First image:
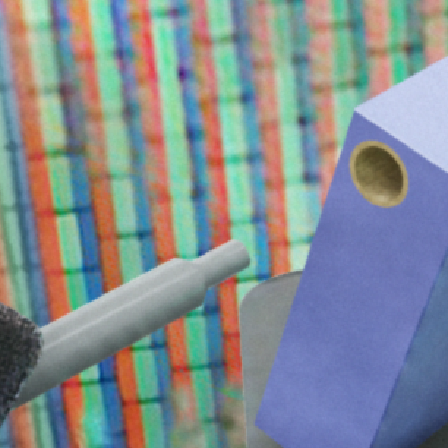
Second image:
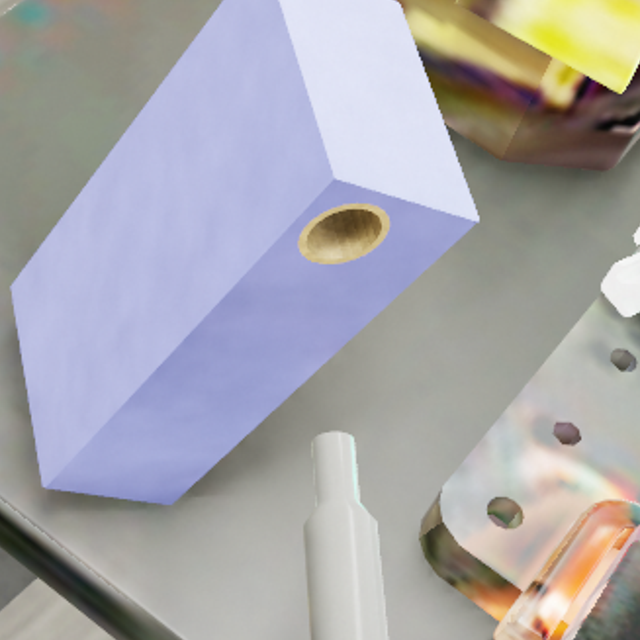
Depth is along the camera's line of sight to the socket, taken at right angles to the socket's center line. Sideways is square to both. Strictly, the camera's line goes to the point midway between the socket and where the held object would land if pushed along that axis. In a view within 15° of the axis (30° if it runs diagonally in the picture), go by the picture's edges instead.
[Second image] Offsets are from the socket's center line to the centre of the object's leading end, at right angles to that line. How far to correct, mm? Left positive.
-9.9 mm
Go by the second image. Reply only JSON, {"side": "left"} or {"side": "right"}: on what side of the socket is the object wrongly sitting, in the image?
{"side": "left"}
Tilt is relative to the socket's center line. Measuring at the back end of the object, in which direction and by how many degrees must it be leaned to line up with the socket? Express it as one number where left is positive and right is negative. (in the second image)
-9°
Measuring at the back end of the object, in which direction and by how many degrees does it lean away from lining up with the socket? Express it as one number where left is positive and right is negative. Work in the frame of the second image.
+9°
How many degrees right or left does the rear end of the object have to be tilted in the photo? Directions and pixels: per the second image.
9° right.
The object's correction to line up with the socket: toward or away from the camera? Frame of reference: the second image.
Toward
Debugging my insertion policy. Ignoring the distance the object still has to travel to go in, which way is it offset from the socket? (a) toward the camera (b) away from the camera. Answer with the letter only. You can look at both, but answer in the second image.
b
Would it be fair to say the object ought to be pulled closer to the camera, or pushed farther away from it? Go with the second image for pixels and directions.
pulled
